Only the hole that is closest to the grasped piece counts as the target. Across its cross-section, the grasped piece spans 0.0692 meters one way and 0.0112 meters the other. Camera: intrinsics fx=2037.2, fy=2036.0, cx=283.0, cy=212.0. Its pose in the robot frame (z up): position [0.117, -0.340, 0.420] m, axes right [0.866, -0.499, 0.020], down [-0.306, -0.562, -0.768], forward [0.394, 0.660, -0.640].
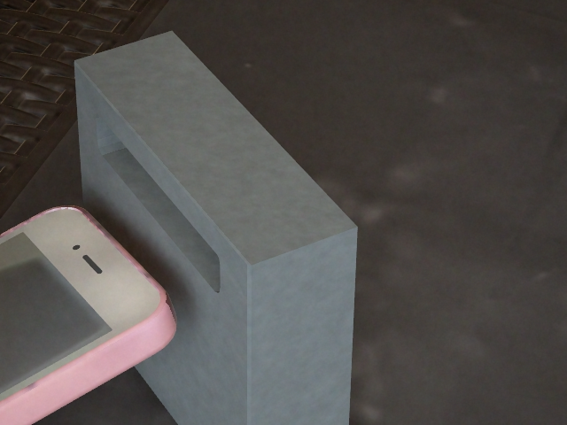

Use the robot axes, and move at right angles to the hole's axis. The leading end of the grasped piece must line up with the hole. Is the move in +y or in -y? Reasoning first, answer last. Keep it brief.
Move down in the image ≈ -12.7 mm, along [0.00, -0.69, -0.73]
Move away from the camera ≈ -7.6 mm, along [0.00, 0.73, -0.69]
y: -12.7 × -0.69 + -7.6 × 0.73 = 3.2 mm
Answer: +y

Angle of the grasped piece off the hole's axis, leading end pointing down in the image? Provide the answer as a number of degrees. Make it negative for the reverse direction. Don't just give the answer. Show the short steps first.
Leading end at (130, 260)
30 mm back along its center line: (32, 315)
If it were straight, that would be at (27, 296)
The difference has a component of 19.2 px down in the image
At about 3.82 px/mm, that's 19.2 / 3.82 = 5.0 mm
Its tail end leans asin(5.0 / 30) = 10° that way, so its leading end points up in the image
Answer: -10

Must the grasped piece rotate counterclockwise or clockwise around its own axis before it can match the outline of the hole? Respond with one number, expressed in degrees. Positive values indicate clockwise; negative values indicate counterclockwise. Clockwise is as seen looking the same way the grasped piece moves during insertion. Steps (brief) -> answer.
Across its leading end, its midline runs from (124, 245) to (136, 275)
Matched to the hole, that would run from (126, 247) to (134, 274)
So it's rolled about 10° counterclockwise
Answer: 10

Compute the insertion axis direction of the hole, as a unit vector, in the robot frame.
[1.00, 0.00, 0.00]

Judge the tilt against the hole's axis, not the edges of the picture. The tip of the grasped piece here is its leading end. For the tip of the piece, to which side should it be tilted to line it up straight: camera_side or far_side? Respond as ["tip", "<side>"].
["tip", "far_side"]

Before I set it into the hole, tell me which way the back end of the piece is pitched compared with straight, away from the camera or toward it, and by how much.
Away from the camera by 7°

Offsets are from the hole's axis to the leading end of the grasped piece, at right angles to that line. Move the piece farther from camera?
No

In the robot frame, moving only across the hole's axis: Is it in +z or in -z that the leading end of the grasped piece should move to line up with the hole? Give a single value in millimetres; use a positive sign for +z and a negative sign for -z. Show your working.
Move down in the image ≈ -12.7 mm, along [0.00, -0.69, -0.73]
Move away from the camera ≈ -7.6 mm, along [0.00, 0.73, -0.69]
z: -12.7 × -0.73 + -7.6 × -0.69 = 14.5 mm
Answer: 14.5

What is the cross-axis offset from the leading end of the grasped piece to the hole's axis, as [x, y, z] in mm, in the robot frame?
[0.0, 3.2, 14.5]

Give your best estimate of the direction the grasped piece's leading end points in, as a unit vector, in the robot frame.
[0.98, 0.03, 0.21]
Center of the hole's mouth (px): (155, 201)
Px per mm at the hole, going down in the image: 3.8
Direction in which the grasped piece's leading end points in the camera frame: [0.84, -0.47, 0.27]
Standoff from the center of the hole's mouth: 9.5 mm
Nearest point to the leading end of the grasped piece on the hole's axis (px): (123, 212)
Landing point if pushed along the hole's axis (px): (162, 249)
